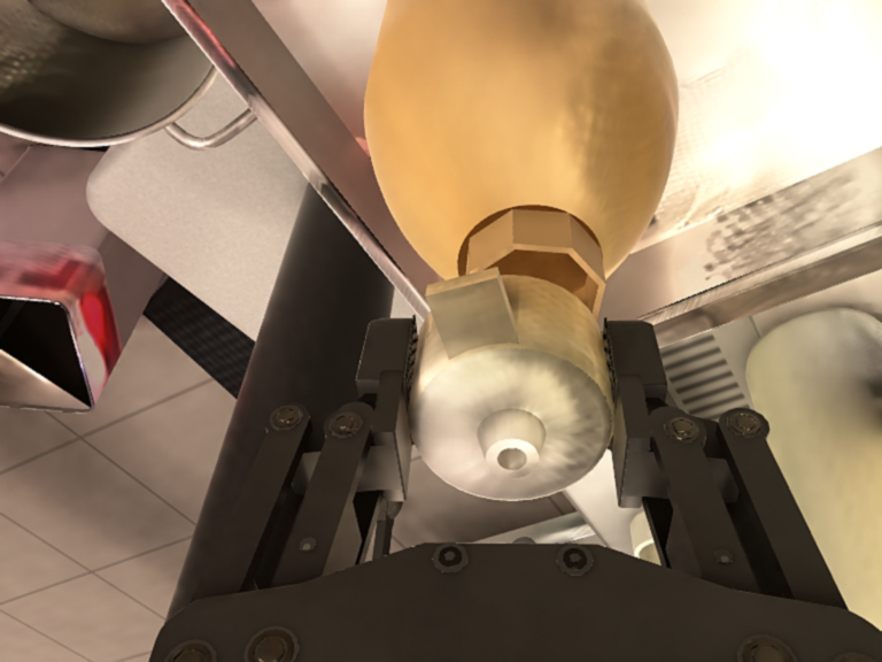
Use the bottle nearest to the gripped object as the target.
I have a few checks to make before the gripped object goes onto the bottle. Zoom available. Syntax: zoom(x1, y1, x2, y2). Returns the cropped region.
zoom(340, 140, 730, 530)
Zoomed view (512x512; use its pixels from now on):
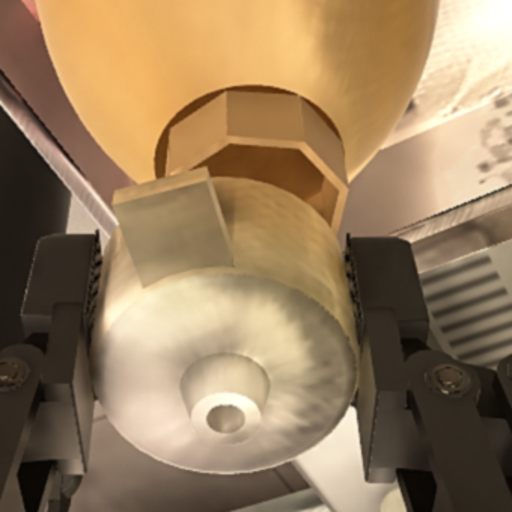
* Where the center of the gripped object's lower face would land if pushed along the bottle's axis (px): x=220, y=202

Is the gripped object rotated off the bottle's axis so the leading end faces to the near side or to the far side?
Far side

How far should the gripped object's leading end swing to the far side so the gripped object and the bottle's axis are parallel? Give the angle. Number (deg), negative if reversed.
-8
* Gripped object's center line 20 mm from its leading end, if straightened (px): x=223, y=379
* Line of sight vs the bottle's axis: 40 degrees
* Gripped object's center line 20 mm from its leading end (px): x=224, y=365
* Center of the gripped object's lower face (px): x=221, y=278
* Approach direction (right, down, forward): [0.05, -0.67, 0.74]

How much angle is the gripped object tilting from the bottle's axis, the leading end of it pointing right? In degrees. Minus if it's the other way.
-1
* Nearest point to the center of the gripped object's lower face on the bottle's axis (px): x=257, y=287
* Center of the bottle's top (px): x=253, y=210
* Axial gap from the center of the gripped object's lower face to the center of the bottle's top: 18.1 mm

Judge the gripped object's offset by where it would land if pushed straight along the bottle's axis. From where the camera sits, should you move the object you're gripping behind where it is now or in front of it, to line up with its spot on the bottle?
Behind

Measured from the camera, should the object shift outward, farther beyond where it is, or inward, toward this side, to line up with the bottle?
Outward
